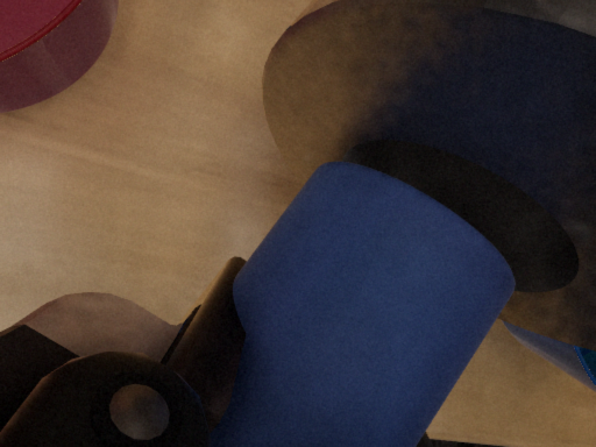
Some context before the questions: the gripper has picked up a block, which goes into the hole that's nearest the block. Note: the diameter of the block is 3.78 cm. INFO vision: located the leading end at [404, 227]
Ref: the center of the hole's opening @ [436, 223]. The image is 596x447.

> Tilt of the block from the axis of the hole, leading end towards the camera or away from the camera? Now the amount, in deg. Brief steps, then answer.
If it were straight, the block would be seen about 69° from end-on
It's seen about 74° from end-on
Its back end leans 74 - 69 = 5° away from the camera, so its leading end points towards the camera
Final answer: towards, 5°

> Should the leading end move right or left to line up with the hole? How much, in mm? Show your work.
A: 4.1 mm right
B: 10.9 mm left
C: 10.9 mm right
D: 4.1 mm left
Leading end at [404, 227], hole at [436, 223]
Gap along the axis ≈ 2.9 mm
Pushed straight in, it lands at [413, 214]
Its miss has a component of 24.4 px left
Scale that way ≈ 5.97 px/mm
Offset = 24.4 / 5.97 = 4.1 mm
Final answer: A

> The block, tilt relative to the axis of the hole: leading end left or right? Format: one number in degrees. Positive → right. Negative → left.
1

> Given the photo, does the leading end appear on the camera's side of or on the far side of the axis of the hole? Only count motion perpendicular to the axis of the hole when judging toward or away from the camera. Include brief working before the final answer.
Leading end at [404, 227], hole at [436, 223]
Gap along the axis ≈ 2.9 mm
Pushed straight in, it lands at [413, 214]
Its miss has a component of 4.5 px away from the camera
Scale that way ≈ 2.35 px/mm
Offset = 4.5 / 2.35 = 1.9 mm
Final answer: far side
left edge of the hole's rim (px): [340, 168]
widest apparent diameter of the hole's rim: 261 px
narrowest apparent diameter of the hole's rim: 108 px
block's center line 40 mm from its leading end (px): [270, 421]
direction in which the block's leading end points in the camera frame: [0.59, -0.80, 0.11]
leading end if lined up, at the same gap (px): [428, 236]
